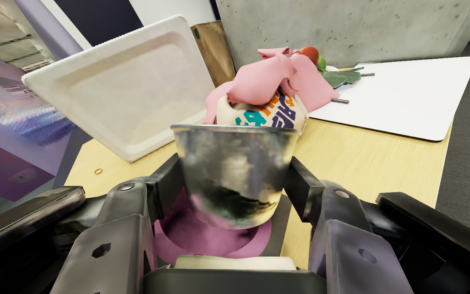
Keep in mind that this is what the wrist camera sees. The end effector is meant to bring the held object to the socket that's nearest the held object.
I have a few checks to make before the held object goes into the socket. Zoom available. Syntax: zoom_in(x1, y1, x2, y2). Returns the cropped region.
zoom_in(120, 24, 390, 294)
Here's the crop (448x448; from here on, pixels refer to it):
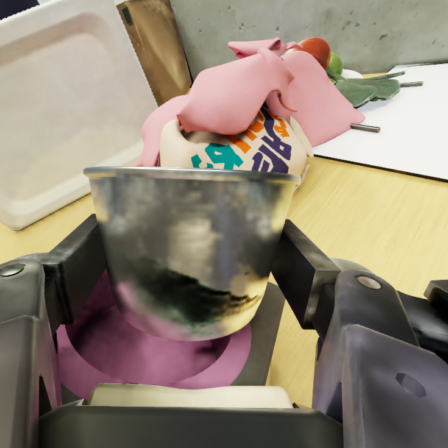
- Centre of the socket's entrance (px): (154, 300)
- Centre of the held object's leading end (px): (187, 297)
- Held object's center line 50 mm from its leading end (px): (191, 180)
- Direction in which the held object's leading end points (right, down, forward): [-0.04, 0.99, 0.09]
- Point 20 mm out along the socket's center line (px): (161, 262)
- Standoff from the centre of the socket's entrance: 7.9 mm
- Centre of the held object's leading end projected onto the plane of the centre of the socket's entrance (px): (183, 312)
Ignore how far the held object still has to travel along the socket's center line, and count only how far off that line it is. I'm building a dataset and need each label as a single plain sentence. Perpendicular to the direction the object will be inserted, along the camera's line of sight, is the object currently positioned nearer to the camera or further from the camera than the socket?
It is positioned nearer to the camera.
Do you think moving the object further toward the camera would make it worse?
Yes
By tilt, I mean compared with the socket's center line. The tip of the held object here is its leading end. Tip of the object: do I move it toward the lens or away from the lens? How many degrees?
Away from the lens, 11.3°
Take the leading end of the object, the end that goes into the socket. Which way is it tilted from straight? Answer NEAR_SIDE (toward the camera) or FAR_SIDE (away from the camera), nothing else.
NEAR_SIDE
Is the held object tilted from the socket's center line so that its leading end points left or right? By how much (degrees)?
Right, 9.2°
